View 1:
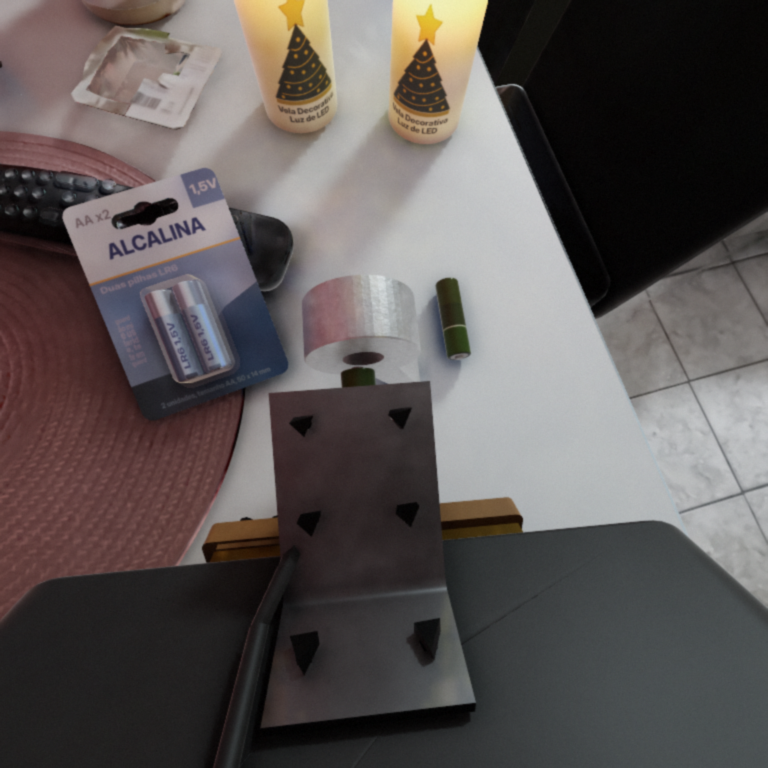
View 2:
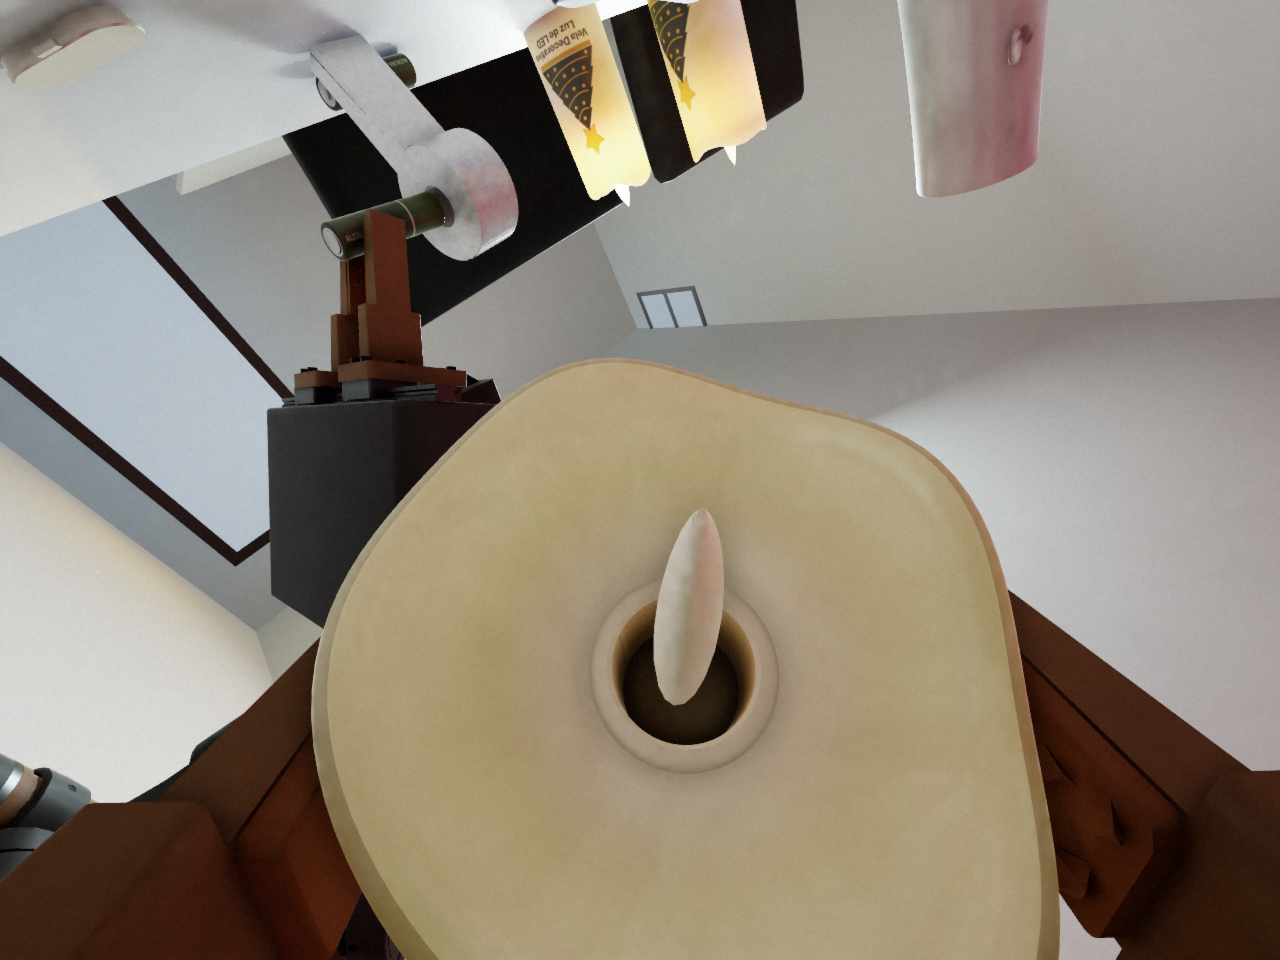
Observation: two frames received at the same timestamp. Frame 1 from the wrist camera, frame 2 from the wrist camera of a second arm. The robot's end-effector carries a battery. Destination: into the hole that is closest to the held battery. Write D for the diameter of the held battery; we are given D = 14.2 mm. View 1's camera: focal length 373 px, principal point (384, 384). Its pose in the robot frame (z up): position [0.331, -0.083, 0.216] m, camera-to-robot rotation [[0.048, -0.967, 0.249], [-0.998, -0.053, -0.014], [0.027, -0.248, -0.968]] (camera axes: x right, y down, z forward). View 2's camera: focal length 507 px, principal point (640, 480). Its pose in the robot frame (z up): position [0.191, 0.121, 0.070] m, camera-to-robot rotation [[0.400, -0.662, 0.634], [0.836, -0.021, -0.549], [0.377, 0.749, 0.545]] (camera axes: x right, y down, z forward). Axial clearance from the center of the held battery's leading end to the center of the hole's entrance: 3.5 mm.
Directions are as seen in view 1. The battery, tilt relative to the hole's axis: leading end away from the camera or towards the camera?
towards

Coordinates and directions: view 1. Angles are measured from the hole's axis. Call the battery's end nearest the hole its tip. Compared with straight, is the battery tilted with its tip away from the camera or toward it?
It's tilted with its tip toward the camera.
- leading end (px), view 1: (357, 367)
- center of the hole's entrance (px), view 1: (363, 358)
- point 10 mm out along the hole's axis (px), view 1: (365, 382)
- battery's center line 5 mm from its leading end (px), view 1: (358, 379)
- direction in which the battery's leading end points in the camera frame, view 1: [-0.09, -0.98, 0.15]
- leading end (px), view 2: (436, 208)
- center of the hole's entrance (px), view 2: (439, 207)
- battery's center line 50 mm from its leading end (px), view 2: (332, 242)
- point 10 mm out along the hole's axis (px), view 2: (422, 215)
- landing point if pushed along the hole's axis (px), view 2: (442, 205)
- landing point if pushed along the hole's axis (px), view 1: (356, 359)
